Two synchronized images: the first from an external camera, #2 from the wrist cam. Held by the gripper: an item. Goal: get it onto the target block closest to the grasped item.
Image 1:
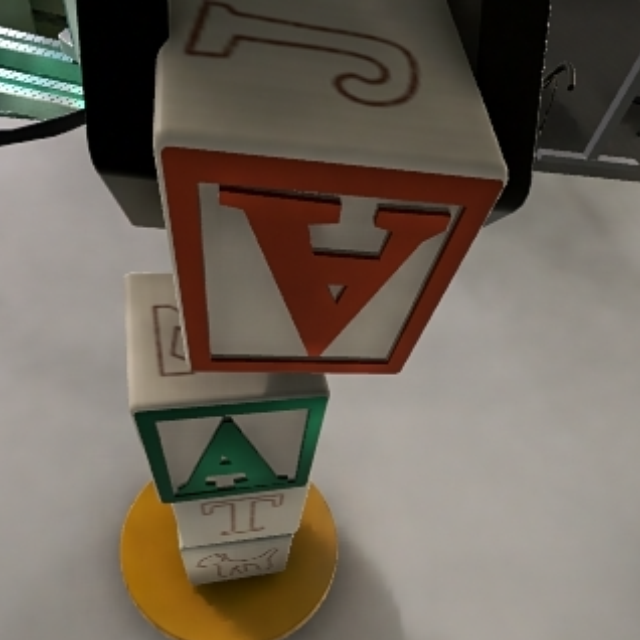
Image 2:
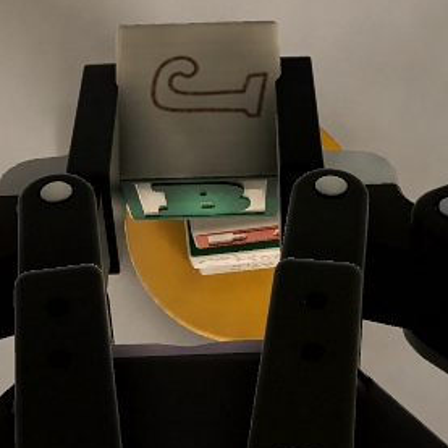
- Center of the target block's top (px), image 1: (222, 328)
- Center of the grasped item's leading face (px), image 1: (290, 291)
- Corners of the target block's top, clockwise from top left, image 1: (121, 268), (295, 266), (334, 394), (126, 411)
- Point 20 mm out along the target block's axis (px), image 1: (217, 204)
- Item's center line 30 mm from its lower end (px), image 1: (327, 48)
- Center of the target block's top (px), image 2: (253, 157)
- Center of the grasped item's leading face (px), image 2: (204, 149)
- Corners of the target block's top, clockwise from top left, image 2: (174, 96), (313, 79), (333, 219), (191, 237)
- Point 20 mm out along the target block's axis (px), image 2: (255, 139)
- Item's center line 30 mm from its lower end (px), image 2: (198, 97)
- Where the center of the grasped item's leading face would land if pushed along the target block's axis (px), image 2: (204, 155)
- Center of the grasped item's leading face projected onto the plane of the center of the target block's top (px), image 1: (286, 332)

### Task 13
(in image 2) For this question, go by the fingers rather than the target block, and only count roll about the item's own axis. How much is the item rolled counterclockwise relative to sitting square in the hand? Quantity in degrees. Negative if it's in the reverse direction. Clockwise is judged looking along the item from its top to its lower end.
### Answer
0

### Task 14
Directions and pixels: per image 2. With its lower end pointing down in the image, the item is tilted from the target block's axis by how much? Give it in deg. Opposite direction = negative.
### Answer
8

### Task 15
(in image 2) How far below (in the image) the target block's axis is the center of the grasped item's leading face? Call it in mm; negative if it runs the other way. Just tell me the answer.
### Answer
-0.3

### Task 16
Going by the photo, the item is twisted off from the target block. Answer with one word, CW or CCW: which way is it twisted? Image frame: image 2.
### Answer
CW

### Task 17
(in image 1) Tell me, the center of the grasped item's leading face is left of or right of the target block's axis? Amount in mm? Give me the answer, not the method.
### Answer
Right, 10.3 mm
